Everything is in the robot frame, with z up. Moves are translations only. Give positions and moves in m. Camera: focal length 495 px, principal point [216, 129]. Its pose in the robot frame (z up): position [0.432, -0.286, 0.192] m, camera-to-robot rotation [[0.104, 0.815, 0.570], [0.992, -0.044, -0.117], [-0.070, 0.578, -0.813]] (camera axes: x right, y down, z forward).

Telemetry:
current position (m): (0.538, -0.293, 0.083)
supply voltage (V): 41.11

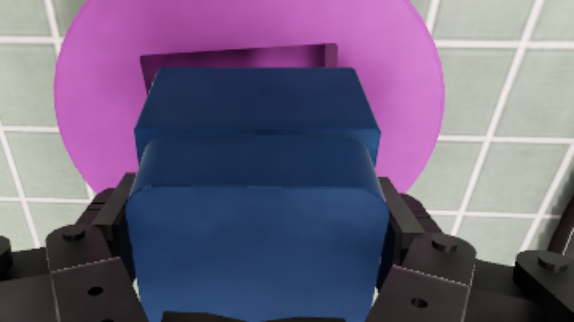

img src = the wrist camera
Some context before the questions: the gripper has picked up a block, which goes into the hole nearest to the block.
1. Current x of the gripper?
0.538

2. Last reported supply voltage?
41.11 V

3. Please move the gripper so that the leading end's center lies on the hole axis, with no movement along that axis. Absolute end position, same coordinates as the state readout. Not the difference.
(0.538, -0.297, 0.083)

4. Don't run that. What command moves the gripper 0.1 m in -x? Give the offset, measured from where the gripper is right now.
(-0.100, 0.000, 0.000)
